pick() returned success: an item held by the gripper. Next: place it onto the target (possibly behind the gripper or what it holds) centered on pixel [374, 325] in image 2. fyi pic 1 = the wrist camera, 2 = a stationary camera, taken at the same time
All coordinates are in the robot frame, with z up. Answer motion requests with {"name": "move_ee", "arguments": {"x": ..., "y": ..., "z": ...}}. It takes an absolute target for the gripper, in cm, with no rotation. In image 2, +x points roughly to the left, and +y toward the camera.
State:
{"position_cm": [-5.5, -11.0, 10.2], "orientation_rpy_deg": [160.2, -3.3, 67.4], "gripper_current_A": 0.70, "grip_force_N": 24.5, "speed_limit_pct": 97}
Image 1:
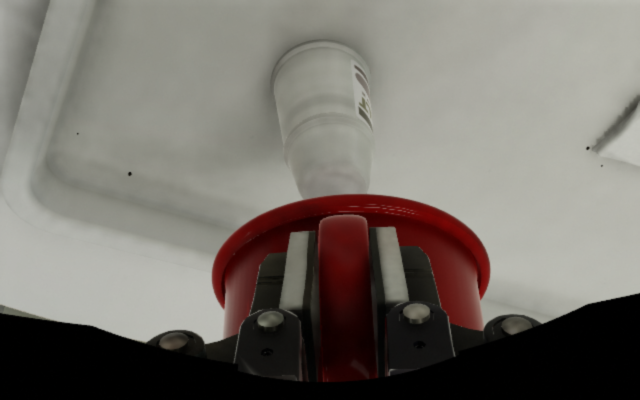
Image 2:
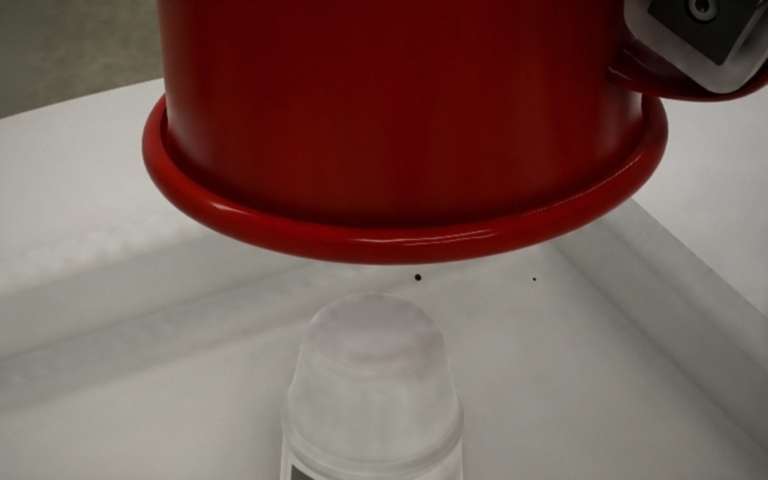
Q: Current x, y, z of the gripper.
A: [-5.5, -11.0, 10.2]
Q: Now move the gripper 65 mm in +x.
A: {"name": "move_ee", "arguments": {"x": 1.0, "y": -11.0, "z": 10.2}}
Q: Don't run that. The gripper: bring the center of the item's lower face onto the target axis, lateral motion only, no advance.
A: {"name": "move_ee", "arguments": {"x": -5.0, "y": -11.4, "z": 10.2}}
